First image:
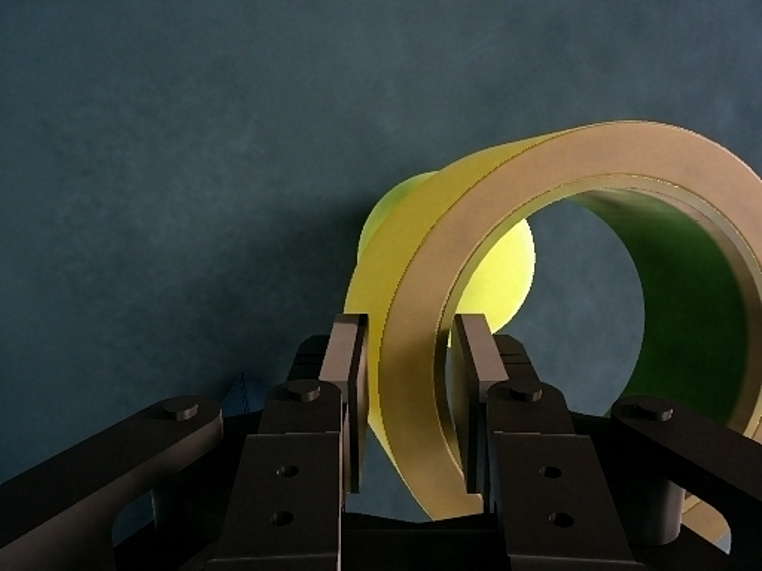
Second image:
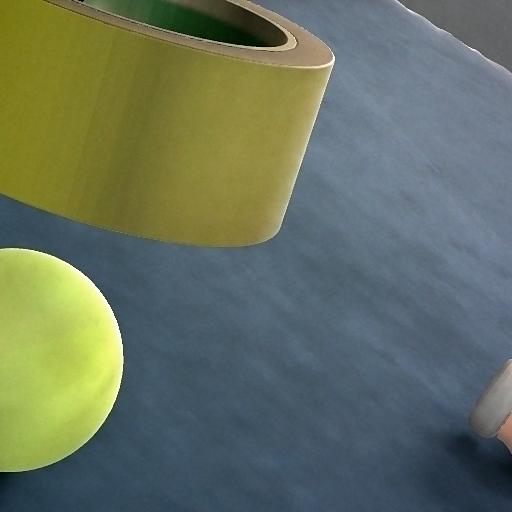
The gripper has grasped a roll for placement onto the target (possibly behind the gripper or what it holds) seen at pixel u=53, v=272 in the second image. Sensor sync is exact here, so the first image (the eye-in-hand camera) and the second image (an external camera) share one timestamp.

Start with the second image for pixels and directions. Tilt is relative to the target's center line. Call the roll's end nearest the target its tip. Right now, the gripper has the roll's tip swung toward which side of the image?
Right
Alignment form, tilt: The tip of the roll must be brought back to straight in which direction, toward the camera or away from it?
The tip must be brought back 9° away from the camera.
